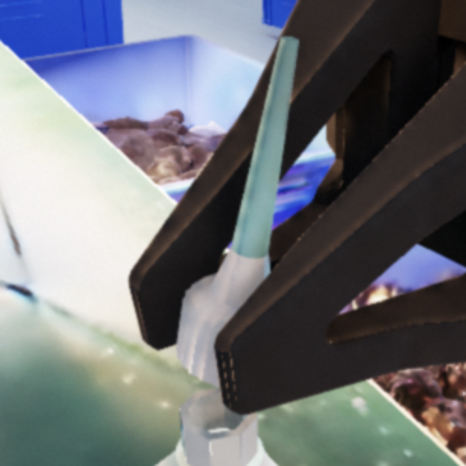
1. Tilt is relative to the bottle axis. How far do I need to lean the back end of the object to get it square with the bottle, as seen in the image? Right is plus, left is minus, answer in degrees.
-10°
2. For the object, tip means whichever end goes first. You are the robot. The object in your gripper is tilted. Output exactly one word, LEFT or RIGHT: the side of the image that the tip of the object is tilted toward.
LEFT
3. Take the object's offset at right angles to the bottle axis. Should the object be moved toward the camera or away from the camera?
toward the camera
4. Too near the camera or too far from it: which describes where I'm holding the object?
Too far from it.
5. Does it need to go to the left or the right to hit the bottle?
left
